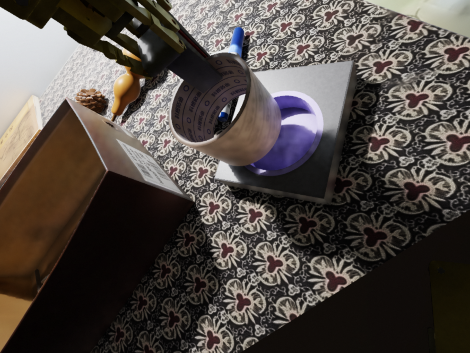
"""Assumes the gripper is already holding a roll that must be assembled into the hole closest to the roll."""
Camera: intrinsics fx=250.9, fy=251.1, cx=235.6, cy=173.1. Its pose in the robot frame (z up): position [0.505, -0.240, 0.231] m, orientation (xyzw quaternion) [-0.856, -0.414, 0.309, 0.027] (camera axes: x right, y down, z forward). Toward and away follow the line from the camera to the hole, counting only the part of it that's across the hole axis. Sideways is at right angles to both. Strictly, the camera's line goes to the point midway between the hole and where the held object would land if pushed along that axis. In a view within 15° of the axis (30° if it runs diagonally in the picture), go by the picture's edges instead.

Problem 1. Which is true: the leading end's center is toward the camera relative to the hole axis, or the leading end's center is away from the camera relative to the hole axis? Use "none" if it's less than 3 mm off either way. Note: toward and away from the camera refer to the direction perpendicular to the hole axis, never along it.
Away
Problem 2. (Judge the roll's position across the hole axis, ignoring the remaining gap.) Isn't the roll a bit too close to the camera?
No
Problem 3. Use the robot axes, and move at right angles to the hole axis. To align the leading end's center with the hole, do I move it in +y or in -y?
+y
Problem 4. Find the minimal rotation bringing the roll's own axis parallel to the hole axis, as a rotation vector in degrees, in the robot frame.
[-3, -4, 0]
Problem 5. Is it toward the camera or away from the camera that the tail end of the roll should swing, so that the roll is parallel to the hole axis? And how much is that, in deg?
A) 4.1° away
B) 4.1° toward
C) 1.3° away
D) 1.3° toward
A
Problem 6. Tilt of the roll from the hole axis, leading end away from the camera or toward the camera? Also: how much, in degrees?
4.1° away
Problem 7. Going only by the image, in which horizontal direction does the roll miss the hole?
Leftward
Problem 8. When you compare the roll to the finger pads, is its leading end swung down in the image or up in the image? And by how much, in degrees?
0.4° up
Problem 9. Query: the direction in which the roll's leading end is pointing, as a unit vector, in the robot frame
[-0.07, 0.06, -1.00]
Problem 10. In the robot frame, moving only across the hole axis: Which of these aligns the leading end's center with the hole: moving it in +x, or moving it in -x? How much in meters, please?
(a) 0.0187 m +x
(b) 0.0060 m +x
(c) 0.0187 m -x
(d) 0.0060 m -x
a
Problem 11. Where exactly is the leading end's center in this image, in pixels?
(243, 127)
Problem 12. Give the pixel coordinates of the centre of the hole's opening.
(275, 131)
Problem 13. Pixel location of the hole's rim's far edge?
(253, 110)
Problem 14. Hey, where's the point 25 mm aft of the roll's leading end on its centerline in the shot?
(230, 117)
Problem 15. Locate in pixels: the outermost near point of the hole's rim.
(301, 157)
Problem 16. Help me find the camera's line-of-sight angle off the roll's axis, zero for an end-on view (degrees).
37.2
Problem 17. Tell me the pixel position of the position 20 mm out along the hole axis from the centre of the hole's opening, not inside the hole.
(266, 122)
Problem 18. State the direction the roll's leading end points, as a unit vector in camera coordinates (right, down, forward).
[0.51, 0.21, 0.83]
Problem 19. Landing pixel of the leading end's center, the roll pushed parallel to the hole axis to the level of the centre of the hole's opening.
(250, 134)
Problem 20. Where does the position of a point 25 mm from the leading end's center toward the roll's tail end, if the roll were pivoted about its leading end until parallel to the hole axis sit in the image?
(230, 114)
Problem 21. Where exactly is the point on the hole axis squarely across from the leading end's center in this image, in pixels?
(268, 124)
